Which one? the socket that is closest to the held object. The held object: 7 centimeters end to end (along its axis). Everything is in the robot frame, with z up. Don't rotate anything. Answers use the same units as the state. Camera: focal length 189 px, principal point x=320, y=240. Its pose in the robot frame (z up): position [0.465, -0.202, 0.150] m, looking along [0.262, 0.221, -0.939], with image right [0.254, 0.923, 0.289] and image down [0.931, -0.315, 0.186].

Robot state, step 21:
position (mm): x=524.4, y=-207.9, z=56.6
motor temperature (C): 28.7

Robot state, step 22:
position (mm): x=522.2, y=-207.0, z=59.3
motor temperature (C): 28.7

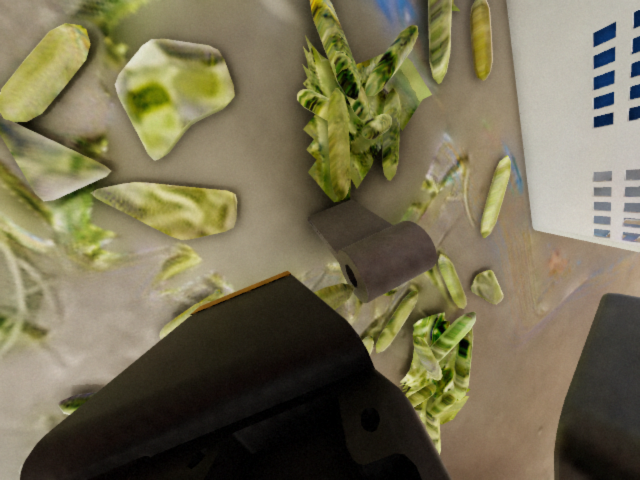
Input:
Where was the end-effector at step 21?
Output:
x=524.4, y=-207.9, z=56.6
